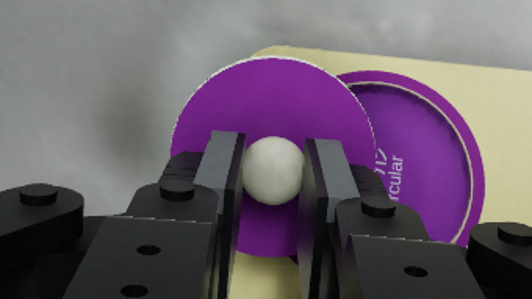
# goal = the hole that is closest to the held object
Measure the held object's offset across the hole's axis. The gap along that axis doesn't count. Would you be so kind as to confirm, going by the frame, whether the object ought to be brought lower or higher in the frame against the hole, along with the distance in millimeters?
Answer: Lower, 5.8 mm
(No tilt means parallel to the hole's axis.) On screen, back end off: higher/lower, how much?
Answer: Lower, 15°
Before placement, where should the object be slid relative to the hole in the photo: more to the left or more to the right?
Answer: It should be slid more to the right.
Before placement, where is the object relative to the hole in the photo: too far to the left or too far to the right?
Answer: It's too far to the left.
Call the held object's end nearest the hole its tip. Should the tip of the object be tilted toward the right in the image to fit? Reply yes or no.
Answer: yes
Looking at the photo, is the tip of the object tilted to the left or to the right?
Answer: To the left.
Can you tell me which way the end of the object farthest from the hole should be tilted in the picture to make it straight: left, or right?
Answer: Left
